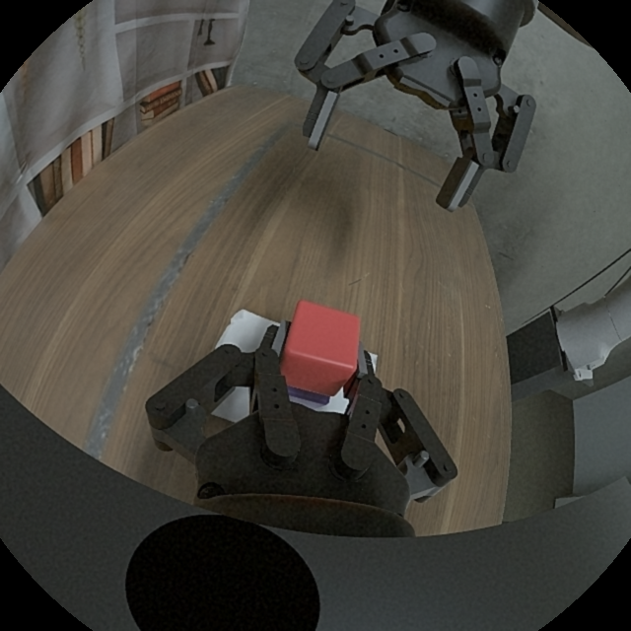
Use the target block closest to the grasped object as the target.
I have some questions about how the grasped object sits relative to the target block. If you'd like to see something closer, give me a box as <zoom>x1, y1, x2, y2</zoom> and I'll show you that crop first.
<zoom>250, 330, 360, 440</zoom>
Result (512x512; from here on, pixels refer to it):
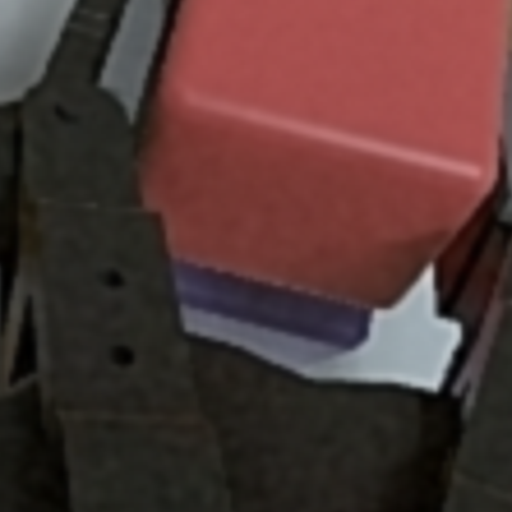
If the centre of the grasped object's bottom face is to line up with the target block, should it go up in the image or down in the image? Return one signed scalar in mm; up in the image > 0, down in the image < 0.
-0.9
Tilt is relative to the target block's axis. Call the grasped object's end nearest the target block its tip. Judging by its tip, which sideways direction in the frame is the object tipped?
Right
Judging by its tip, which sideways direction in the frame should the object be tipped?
Left
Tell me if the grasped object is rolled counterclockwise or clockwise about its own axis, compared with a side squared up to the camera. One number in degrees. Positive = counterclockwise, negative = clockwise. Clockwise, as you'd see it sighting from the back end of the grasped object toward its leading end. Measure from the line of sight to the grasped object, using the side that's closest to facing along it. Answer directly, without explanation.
12.1
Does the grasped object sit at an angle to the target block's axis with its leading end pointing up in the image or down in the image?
down
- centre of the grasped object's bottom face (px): (280,164)
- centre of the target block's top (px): (275,196)
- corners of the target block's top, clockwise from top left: (186,48), (411,119), (367,346), (123,278)
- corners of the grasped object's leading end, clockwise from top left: (179,23), (422,90), (392,317), (117,247)
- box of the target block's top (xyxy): [123, 48, 411, 346]
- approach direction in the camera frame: [-0.28, 0.44, 0.85]
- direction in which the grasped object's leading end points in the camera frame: [-0.24, 0.62, 0.74]
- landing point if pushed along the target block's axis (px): (257,189)
